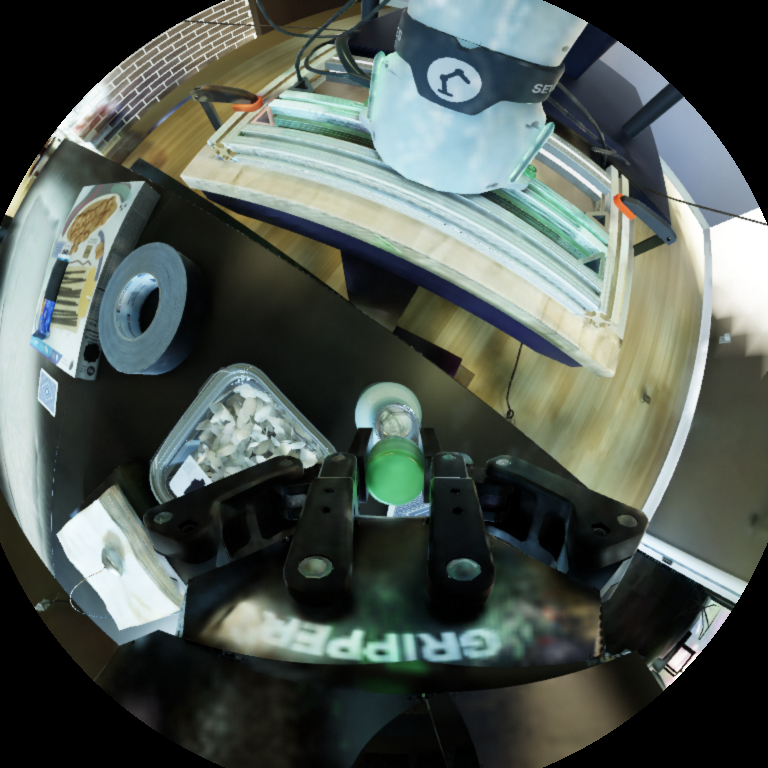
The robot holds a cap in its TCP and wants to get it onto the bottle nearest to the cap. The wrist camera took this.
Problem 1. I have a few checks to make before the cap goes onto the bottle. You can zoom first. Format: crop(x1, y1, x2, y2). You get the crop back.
crop(320, 370, 480, 530)
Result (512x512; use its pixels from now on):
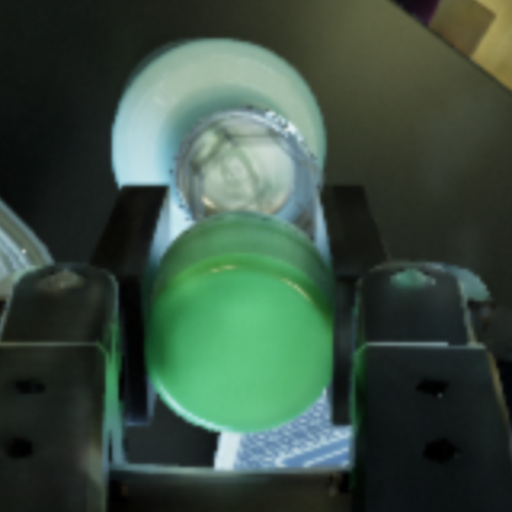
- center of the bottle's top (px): [259, 200]
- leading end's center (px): [242, 295]
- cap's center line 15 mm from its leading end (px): [240, 335]
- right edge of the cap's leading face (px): [332, 295]
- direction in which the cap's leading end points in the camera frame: [0.05, -0.08, 1.00]
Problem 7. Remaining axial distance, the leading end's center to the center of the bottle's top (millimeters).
Unclear when looking along the axis: probably 0 to 10 mm. A look from the side would settle it.
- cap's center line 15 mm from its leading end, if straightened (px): [255, 327]
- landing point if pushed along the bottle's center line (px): [236, 281]
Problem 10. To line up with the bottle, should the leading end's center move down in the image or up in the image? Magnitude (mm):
12.4 mm up
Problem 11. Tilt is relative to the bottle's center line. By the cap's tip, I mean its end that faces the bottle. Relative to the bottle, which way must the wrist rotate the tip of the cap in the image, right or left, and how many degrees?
Left, 7 degrees
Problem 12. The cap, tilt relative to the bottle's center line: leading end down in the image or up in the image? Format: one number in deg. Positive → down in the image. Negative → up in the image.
-4
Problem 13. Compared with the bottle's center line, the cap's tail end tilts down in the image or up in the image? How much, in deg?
4 deg down
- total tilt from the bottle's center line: 8 deg
